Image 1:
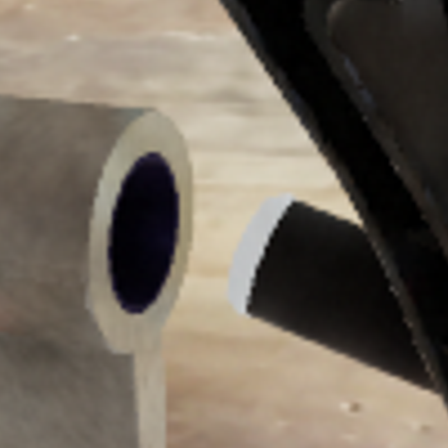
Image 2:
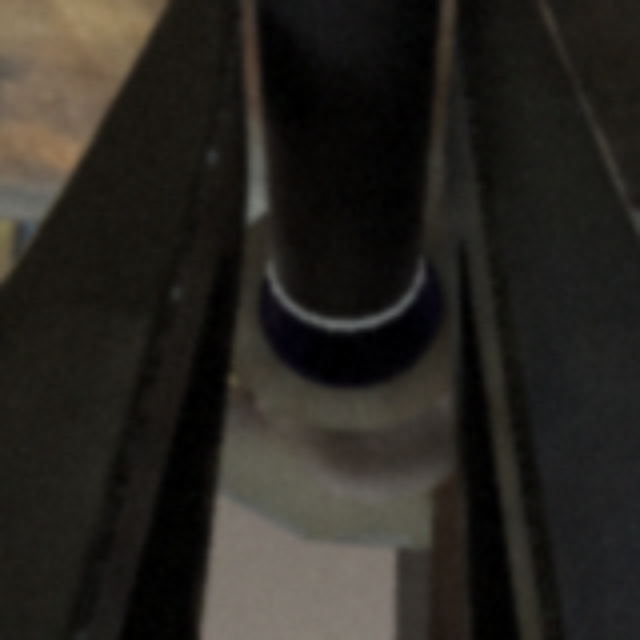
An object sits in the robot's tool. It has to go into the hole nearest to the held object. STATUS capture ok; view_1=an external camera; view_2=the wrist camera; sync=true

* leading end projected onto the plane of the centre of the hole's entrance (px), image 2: (353, 309)
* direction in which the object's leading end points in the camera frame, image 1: [-0.89, -0.40, 0.21]
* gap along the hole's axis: 11.3 mm
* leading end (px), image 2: (345, 280)
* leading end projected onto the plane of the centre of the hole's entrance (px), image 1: (143, 232)
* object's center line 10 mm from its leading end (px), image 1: (331, 282)

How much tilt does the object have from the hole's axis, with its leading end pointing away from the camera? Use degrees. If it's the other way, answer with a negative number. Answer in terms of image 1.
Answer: -9

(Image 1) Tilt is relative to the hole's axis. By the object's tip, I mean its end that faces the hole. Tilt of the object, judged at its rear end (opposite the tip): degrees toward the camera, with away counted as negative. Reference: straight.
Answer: -9°
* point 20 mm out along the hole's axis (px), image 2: (335, 247)

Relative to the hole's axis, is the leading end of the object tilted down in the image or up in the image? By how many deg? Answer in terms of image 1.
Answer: up, 14°

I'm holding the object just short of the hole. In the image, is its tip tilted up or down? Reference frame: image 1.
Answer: Up
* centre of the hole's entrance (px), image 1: (145, 234)

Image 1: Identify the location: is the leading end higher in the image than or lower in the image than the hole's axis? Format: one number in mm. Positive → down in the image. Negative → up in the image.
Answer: -0.2
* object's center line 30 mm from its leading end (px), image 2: (347, 71)
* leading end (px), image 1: (242, 245)
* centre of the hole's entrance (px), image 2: (350, 304)
